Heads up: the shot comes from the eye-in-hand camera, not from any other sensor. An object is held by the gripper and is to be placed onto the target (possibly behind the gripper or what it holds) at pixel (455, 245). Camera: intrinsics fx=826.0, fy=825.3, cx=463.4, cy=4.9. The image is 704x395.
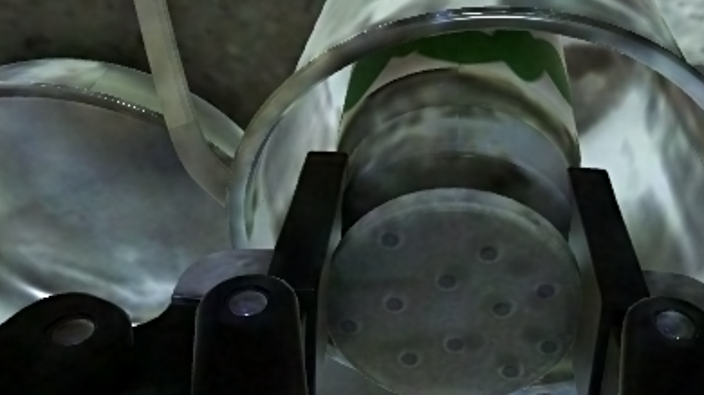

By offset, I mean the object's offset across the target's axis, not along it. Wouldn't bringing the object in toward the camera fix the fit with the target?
No
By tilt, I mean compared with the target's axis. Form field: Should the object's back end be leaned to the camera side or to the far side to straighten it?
The back end should be leaned 7° to the far side.
